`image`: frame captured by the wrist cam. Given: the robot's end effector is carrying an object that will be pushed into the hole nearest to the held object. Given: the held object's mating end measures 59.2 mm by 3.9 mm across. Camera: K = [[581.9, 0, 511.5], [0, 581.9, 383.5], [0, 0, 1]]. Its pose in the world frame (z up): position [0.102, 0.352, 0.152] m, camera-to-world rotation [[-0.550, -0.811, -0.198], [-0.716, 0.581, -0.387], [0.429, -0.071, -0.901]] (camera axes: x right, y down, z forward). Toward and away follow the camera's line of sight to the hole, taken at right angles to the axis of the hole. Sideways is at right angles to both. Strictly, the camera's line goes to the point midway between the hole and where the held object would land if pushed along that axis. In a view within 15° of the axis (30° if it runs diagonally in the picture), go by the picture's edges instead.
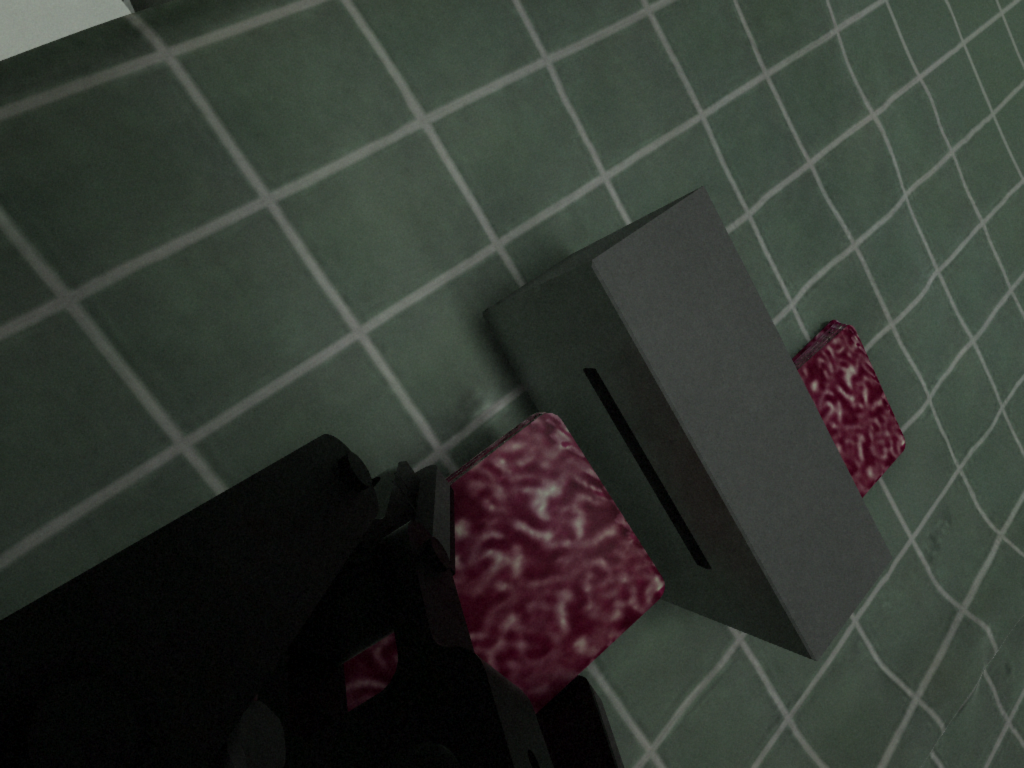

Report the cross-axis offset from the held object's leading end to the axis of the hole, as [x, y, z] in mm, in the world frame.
[1.5, -0.1, 5.1]
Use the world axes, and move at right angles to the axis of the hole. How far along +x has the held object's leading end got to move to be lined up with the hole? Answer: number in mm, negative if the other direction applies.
+1.5
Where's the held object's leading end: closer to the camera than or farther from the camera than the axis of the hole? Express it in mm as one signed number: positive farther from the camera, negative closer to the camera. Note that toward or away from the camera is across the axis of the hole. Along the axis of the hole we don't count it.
+5.2
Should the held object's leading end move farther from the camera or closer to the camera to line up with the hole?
closer
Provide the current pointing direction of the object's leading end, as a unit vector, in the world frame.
[-0.02, -0.99, 0.16]
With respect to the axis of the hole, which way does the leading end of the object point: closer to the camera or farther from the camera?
closer
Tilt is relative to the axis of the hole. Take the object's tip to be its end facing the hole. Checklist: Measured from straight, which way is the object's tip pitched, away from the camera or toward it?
The tip is pitched 9° toward the camera.
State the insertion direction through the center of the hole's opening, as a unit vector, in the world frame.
[-0.05, -1.00, 0.00]
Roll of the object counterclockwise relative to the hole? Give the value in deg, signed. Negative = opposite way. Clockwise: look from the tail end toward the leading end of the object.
-3
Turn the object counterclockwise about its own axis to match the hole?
yes
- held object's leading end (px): [612, 500]
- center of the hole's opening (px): [649, 472]
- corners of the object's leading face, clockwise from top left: [551, 408], [558, 409], [667, 584], [658, 579]
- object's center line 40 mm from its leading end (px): [482, 608]
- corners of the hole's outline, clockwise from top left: [582, 368], [594, 366], [712, 570], [697, 565]
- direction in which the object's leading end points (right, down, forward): [0.79, -0.57, 0.24]
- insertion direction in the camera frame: [0.74, -0.54, 0.40]
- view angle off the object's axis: 75°
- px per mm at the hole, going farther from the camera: 1.9
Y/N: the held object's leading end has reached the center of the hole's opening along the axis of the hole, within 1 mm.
no
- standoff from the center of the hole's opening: 10.1 mm
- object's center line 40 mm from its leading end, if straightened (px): [488, 614]
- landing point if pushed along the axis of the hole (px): [639, 475]
